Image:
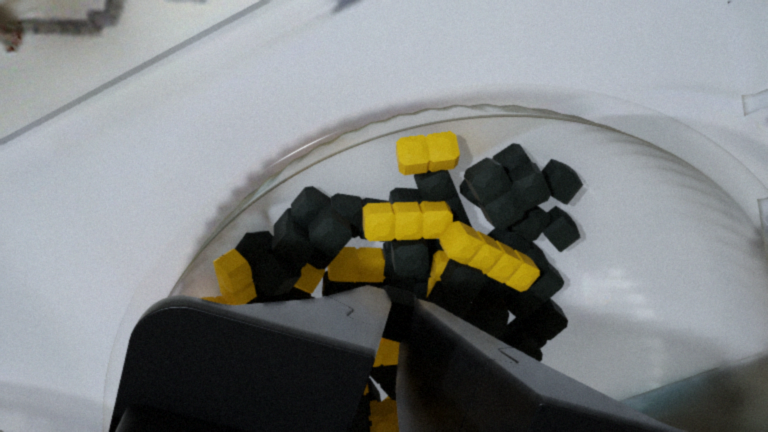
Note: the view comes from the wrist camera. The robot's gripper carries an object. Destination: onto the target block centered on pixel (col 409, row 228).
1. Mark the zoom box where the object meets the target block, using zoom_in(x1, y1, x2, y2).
zoom_in(260, 130, 490, 360)
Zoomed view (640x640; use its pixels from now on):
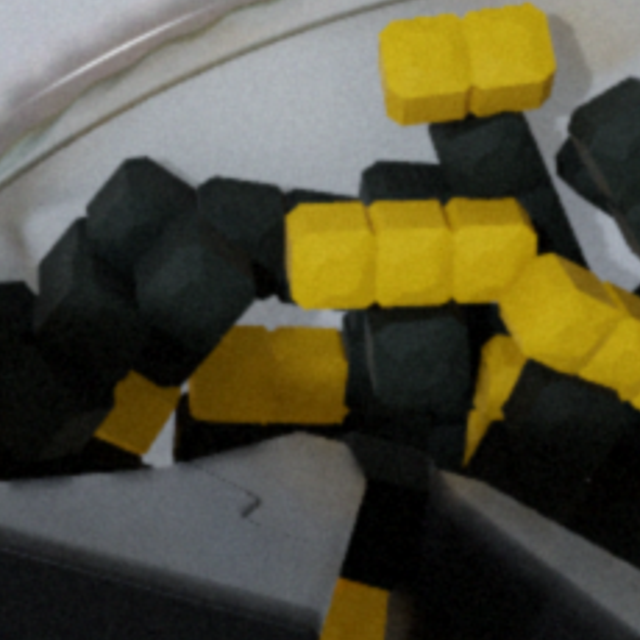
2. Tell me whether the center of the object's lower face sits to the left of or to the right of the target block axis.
left
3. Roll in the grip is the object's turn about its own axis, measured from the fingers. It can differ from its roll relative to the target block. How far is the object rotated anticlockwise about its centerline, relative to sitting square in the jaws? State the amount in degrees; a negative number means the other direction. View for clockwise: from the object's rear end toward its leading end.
-1
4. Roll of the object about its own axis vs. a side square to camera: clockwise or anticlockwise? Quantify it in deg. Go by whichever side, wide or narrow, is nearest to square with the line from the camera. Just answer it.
clockwise, 17 degrees
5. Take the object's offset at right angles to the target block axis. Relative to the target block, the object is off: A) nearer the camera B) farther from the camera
A
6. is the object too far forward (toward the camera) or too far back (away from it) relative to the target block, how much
too far forward, 2.1 mm
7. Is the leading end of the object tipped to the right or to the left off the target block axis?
right
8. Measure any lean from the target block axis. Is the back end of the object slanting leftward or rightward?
It slants leftward.
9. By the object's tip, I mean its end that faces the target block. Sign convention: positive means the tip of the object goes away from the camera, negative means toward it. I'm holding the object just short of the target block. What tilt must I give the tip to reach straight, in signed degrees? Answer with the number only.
-7
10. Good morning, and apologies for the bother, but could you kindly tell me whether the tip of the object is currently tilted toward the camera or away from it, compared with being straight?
Away
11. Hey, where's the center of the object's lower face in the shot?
(372, 490)
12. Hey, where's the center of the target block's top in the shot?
(415, 272)
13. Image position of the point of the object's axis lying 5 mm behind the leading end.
(372, 522)
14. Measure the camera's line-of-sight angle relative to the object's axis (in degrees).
28 degrees
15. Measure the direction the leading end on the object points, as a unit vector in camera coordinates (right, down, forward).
[0.02, -0.37, 0.93]
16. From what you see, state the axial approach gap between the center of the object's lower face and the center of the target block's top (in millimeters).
34.6 mm
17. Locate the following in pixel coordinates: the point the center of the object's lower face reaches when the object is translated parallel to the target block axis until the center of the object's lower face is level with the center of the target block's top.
(323, 274)
